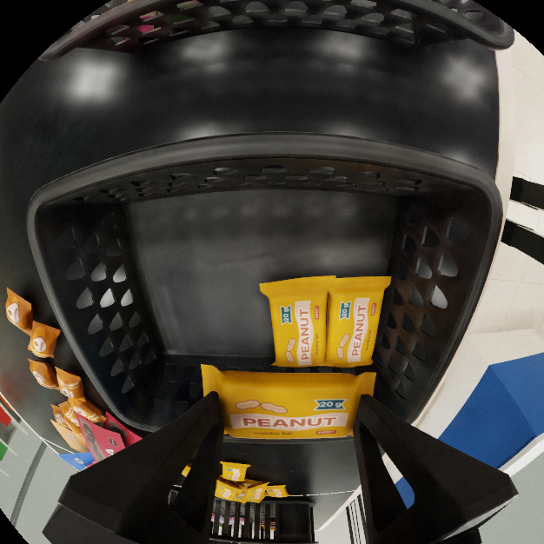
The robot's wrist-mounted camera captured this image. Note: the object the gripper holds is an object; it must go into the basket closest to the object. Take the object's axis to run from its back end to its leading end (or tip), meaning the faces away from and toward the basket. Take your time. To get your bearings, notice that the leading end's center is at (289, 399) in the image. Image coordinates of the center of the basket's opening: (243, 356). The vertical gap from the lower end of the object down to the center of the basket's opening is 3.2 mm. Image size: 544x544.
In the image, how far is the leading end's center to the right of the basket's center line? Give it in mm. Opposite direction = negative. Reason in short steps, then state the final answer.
Leading end at (289, 399), basket at (243, 356)
Gap along the axis ≈ 3.2 mm
Pushed straight in, it lands at (289, 393)
Its miss has a component of 47.7 px right
Scale that way ≈ 2.37 px/mm
Offset = 47.7 / 2.37 = 20.1 mm
Answer: 20.1
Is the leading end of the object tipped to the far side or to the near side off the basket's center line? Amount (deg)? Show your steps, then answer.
Leading end at (289, 399)
10 mm back along its center line: (289, 415)
If it were straight, that would be at (289, 417)
The difference has a component of 2.1 px to the near side
At about 1.27 px/mm, that's 2.1 / 1.27 = 1.7 mm
Its back end leans asin(1.7 / 10) = 10° that way, so its leading end points to the far side
Answer: 10° to the far side
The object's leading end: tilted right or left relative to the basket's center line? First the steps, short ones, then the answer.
Leading end at (289, 399)
10 mm back along its center line: (289, 415)
If it were straight, that would be at (289, 417)
The difference has a component of 0.8 px left
At about 2.39 px/mm, that's 0.8 / 2.39 = 0.3 mm
Its back end leans asin(0.3 / 10) = 2° that way, so its leading end points right
Answer: right
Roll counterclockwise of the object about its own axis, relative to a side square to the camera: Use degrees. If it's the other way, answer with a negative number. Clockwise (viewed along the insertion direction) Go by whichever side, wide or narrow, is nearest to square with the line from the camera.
-2
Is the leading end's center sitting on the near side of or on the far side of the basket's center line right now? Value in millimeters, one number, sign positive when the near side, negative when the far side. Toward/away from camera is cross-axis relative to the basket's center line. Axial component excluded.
-21.7
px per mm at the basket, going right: 2.5
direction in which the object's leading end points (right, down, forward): [-0.01, -0.37, 0.93]
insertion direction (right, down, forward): [-0.03, -0.52, 0.85]
